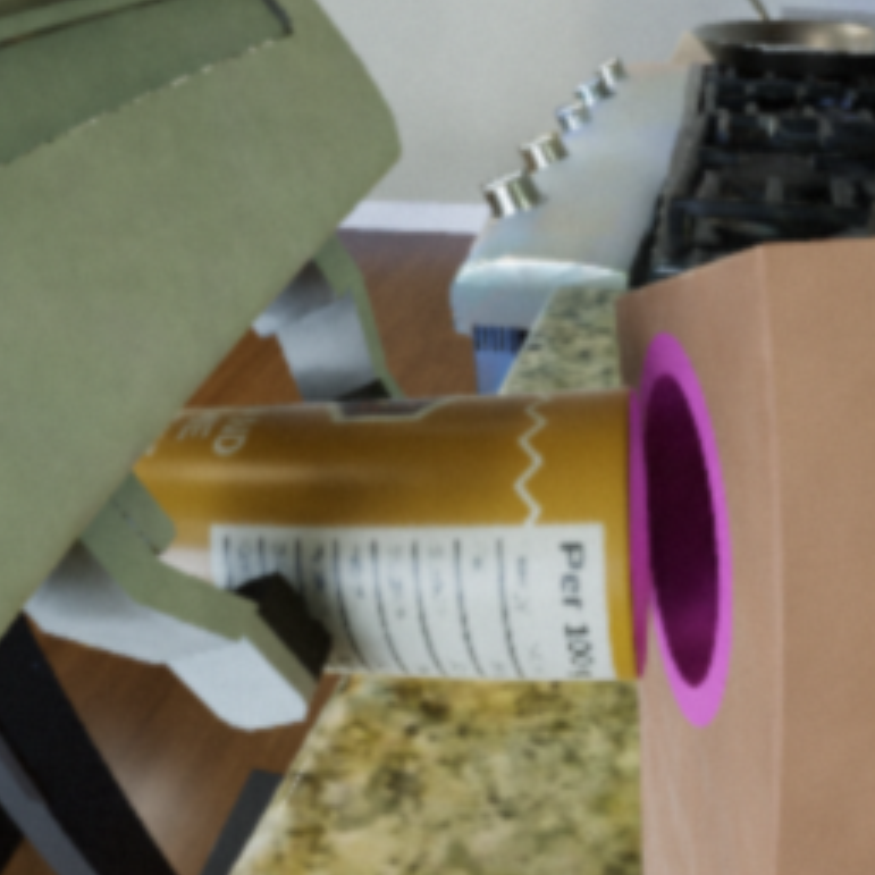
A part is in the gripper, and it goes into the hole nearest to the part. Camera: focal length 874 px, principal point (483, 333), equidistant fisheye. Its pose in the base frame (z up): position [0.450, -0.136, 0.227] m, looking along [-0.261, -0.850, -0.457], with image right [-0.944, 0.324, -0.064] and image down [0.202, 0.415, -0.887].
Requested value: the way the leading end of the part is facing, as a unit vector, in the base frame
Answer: [-0.87, 0.48, 0.10]
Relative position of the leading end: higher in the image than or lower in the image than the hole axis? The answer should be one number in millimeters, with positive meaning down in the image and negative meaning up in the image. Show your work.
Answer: Leading end at (640, 533), hole at (675, 530)
Gap along the axis ≈ 5.7 mm
Pushed straight in, it lands at (674, 529)
Its miss has a component of 1.3 px up in the image
Scale that way ≈ 6.06 px/mm
Offset = 1.3 / 6.06 = 0.2 mm
Answer: -0.2
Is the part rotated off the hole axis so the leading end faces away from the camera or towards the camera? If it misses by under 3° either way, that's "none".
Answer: towards
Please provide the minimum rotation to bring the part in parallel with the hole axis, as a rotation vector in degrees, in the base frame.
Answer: [-2, -6, 13]
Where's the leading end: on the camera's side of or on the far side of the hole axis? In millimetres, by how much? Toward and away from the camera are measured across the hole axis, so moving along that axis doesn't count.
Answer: Can't tell exactly from this view: somewhere between 9.0 mm to the camera's side and 2.0 mm to the far side. I'd look again from closer, or from another side.
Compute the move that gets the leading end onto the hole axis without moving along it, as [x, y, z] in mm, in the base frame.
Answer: [0.2, 0.5, 0.2]
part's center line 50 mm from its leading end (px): (352, 537)
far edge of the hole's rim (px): (647, 533)
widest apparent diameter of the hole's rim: 316 px
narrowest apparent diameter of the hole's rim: 69 px
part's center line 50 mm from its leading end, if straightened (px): (334, 557)
